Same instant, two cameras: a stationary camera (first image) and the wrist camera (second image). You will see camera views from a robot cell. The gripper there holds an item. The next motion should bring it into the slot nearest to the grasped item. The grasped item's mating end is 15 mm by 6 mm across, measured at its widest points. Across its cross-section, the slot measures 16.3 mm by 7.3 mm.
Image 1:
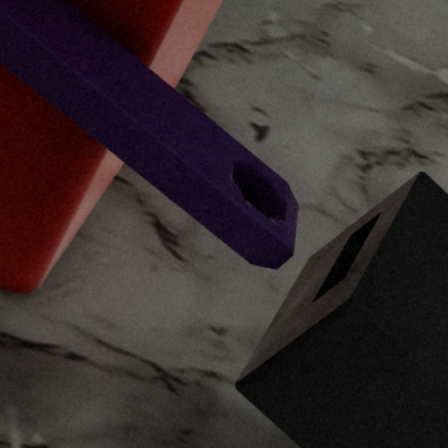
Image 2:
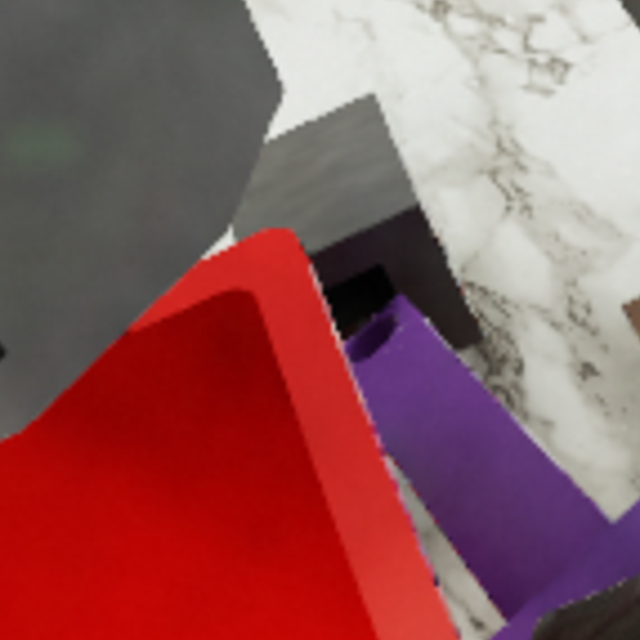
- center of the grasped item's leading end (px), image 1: (288, 238)
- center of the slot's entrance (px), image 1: (347, 256)
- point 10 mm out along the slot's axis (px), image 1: (294, 208)
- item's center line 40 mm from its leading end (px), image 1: (65, 56)
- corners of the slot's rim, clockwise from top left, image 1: (350, 235), (382, 210), (343, 279), (310, 304)
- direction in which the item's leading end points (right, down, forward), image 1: [0.72, 0.59, 0.36]
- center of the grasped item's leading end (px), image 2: (371, 333)
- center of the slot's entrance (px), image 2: (343, 305)
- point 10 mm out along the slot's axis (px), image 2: (350, 333)
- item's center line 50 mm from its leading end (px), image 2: (471, 460)
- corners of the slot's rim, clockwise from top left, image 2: (284, 307), (381, 263), (401, 302), (305, 346)
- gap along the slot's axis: 7.8 mm
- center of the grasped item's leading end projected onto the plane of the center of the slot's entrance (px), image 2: (364, 312)
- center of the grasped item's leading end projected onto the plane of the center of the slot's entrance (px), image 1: (329, 276)
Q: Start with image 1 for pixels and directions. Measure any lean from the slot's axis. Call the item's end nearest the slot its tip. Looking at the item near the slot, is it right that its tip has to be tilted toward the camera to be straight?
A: Yes
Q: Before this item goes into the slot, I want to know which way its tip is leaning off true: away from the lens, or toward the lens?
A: Away from the lens
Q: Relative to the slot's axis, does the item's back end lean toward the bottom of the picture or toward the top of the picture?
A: down
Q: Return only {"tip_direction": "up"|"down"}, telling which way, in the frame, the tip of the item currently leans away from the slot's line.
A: {"tip_direction": "up"}
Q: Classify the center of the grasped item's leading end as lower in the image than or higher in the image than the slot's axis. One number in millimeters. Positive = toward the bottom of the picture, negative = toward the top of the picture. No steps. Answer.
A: 3.6
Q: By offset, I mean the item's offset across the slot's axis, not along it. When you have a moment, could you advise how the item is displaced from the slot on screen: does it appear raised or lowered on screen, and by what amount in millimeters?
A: Lowered, 3.6 mm
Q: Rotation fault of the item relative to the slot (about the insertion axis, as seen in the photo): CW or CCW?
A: CCW
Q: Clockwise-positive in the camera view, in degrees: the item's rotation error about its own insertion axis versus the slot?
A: -15°
